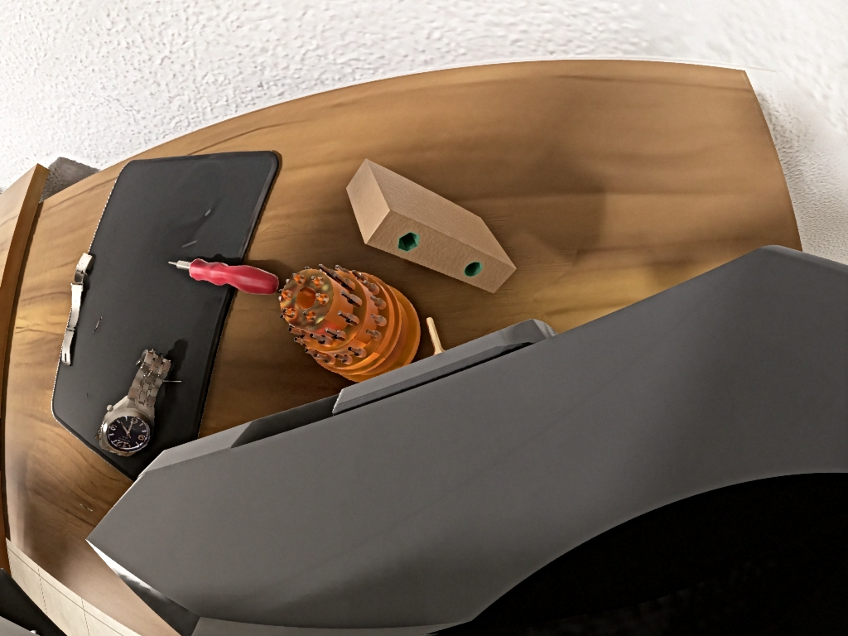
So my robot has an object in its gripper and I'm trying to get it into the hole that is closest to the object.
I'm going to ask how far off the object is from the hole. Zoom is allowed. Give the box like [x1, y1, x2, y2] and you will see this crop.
[320, 190, 500, 370]
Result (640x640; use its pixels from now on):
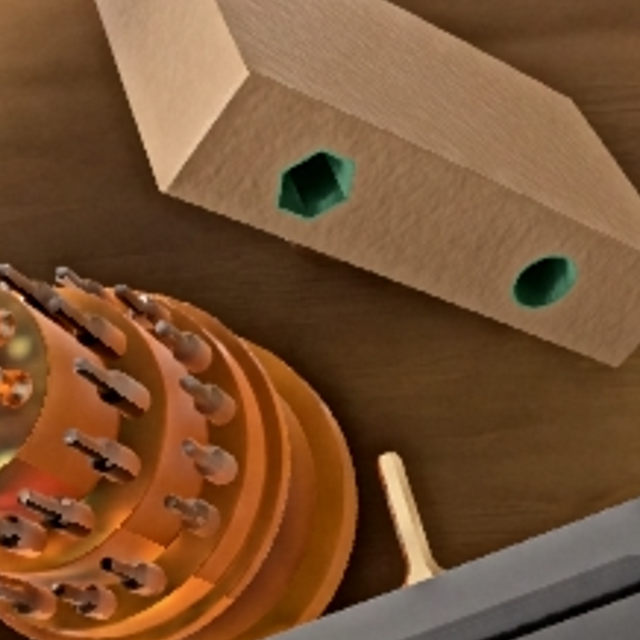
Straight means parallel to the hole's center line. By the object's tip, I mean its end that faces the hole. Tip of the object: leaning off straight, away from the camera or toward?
Toward
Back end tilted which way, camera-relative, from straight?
Away from the camera.
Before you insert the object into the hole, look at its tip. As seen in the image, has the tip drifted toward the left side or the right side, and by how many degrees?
The right side, 7 degrees
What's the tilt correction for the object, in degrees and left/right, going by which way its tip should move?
7° left
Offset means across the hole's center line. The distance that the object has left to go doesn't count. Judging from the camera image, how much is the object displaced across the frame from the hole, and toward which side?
4 mm toward the left
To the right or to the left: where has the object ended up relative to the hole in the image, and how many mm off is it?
To the left, 4 mm
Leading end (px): [386, 453]
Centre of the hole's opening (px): [315, 185]
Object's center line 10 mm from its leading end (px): [422, 571]
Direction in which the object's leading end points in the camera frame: [-0.28, -0.91, 0.31]
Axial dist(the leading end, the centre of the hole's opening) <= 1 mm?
No
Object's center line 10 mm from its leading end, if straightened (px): [427, 549]
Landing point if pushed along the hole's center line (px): [276, 200]
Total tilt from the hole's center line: 21°
